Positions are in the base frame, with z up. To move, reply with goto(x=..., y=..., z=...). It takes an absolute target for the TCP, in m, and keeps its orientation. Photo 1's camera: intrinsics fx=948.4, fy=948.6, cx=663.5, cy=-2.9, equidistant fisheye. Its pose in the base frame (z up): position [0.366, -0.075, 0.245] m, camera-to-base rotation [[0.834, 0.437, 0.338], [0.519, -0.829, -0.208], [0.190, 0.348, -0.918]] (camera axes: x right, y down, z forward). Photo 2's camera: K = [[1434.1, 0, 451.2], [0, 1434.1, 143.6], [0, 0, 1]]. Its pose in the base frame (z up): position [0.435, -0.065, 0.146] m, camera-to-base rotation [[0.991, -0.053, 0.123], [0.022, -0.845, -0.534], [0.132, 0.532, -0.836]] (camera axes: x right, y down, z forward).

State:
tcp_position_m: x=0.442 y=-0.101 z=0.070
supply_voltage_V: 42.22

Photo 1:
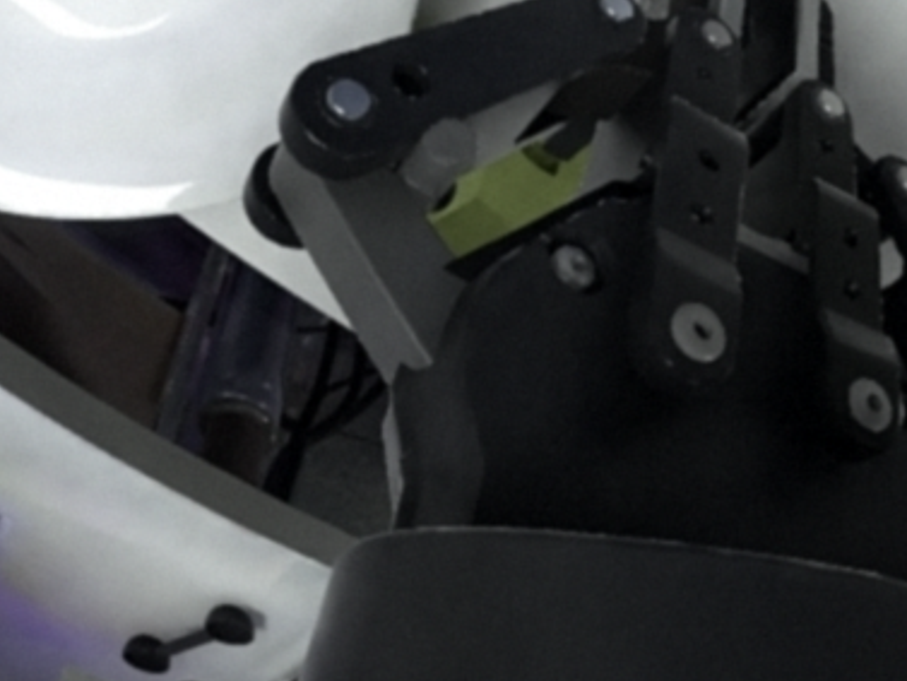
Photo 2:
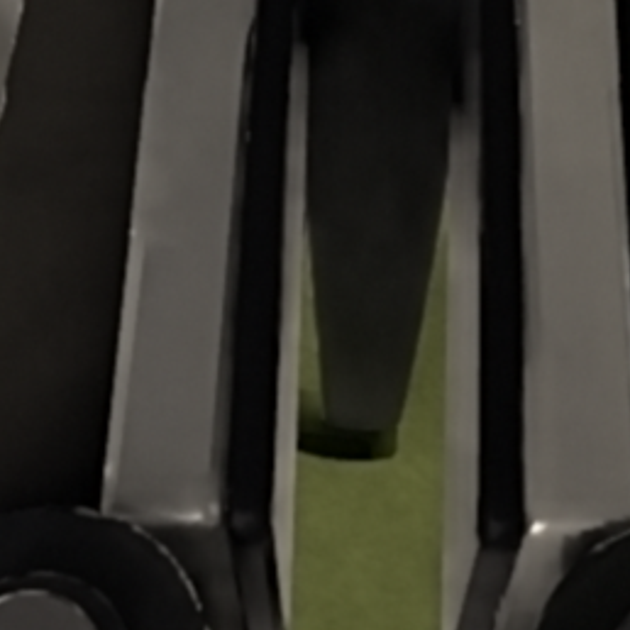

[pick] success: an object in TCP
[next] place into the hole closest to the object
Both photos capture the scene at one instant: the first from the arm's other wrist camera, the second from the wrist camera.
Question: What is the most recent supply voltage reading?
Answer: 42.22 V
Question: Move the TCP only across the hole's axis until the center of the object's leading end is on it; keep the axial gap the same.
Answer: goto(x=0.441, y=-0.101, z=0.070)
